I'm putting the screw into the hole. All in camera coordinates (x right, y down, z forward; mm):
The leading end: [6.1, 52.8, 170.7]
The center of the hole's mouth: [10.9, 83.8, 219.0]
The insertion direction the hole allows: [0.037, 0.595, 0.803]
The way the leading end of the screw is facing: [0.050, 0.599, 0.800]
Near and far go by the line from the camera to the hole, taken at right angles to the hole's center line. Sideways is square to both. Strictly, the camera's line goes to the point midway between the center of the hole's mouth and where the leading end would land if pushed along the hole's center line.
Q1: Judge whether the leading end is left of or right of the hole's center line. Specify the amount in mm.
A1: 2.6 mm left

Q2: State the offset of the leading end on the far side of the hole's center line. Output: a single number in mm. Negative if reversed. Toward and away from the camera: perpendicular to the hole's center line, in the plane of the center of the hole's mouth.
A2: -3.9

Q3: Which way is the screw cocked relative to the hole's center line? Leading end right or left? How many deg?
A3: 1° right

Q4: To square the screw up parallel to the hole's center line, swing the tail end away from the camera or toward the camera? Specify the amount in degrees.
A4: 0°
